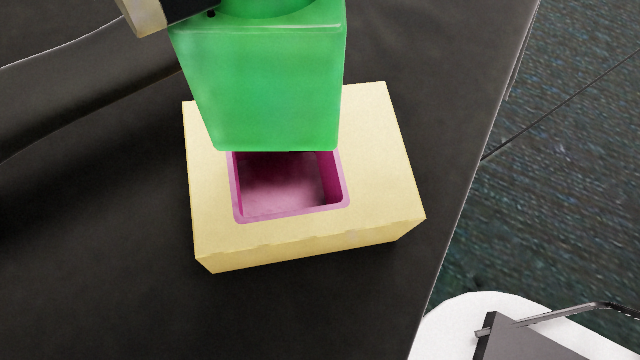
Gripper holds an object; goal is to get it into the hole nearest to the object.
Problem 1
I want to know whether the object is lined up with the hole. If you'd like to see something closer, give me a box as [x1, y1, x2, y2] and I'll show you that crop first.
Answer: [150, 0, 460, 310]
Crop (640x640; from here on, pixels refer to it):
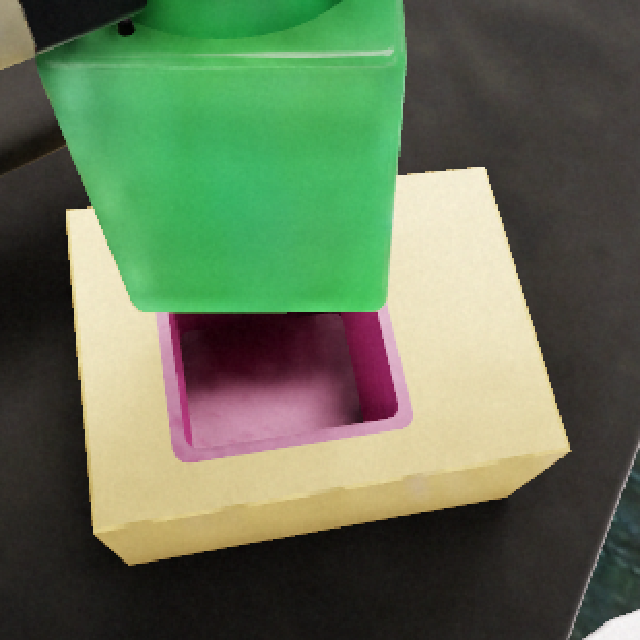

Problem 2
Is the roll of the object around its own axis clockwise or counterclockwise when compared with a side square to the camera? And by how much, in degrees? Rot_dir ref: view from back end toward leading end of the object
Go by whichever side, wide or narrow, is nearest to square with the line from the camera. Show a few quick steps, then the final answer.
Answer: Across its leading end, its midline runs from x=146, y=218 to x=384, y=217
Square to the camera, that would run from x=146, y=231 to x=382, y=204
So it's rolled about 8° clockwise
Answer: 8° clockwise

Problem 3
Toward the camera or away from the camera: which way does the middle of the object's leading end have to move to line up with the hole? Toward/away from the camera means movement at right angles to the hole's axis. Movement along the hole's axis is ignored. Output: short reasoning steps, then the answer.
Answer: Leading end at x=265, y=217, hole at x=278, y=334
Gap along the axis ≈ 30.4 mm
Pushed straight in, it lands at x=263, y=316
Its miss has a component of 16.5 px away from the camera
Scale that way ≈ 5.49 px/mm
Offset = 16.5 / 5.49 = 3.0 mm
Answer: toward

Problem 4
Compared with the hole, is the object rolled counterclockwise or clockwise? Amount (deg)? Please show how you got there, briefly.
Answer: Across its leading end, its midline runs from x=146, y=218 to x=384, y=217
Matched to the hole, that would run from x=146, y=236 to x=381, y=199
So it's rolled about 11° clockwise
Answer: 11° clockwise

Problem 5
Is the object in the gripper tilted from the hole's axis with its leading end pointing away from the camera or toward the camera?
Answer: toward

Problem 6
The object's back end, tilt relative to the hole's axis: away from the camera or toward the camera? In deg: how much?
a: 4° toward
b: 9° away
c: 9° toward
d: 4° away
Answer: b

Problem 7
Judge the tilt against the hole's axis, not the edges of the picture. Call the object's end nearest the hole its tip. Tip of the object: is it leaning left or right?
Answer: Right.

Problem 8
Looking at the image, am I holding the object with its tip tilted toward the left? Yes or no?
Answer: No

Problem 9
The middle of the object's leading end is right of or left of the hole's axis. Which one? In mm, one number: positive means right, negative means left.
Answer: -2.5

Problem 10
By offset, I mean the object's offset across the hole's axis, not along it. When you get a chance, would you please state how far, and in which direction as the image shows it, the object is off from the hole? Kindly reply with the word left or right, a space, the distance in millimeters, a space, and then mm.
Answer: left 2.5 mm

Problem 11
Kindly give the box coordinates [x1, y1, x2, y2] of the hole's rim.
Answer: [160, 231, 401, 451]

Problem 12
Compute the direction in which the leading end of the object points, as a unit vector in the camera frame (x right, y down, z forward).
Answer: [0.00, 0.50, 0.86]

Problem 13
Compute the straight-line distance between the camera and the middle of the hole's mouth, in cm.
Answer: 13.1 cm
